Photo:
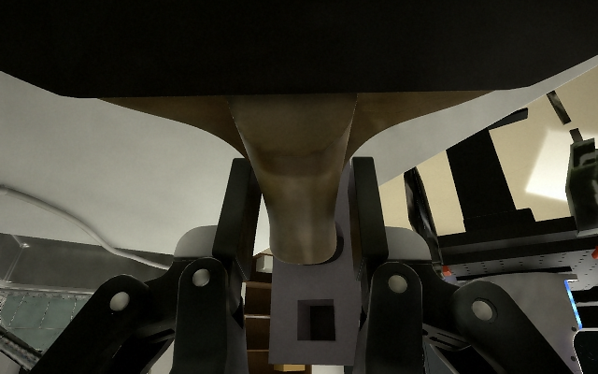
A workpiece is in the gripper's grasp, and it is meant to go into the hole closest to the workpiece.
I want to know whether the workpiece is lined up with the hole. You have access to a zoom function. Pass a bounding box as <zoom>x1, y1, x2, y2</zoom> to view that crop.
<zoom>70, 0, 390, 320</zoom>
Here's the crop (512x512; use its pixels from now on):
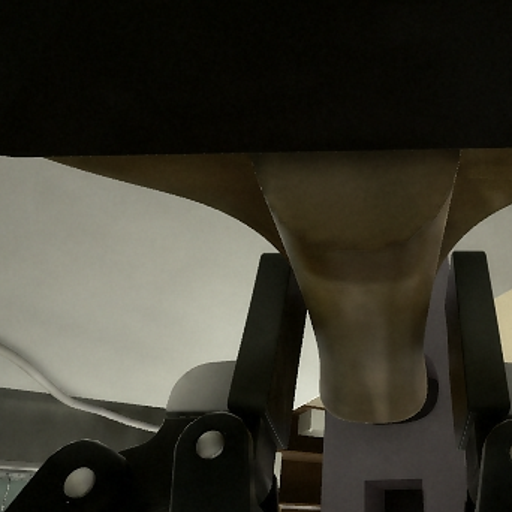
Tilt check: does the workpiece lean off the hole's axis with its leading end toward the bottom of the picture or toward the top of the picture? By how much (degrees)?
3° down
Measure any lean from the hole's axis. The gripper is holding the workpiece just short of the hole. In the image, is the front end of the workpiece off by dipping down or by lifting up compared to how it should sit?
down
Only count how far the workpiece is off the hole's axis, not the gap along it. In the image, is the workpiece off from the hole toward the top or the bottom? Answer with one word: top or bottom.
bottom
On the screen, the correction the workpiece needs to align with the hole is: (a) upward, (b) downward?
(a) upward
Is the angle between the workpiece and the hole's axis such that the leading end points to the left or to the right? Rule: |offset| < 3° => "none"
left
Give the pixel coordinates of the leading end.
x=373, y=383
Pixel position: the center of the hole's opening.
x=391, y=385
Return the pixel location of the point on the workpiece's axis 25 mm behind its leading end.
x=371, y=351
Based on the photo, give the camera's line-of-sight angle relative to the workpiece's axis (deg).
20
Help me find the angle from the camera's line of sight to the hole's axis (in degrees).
20
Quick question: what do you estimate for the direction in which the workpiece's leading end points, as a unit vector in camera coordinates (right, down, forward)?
[0.03, 0.50, 0.87]
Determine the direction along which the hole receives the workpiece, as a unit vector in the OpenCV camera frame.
[0.25, 0.44, 0.86]
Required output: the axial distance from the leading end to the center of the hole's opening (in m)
0.0299
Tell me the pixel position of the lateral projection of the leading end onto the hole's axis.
x=372, y=359
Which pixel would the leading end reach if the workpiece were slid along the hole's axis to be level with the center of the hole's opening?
x=392, y=406
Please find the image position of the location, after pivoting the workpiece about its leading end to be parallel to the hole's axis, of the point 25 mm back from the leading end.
x=351, y=356
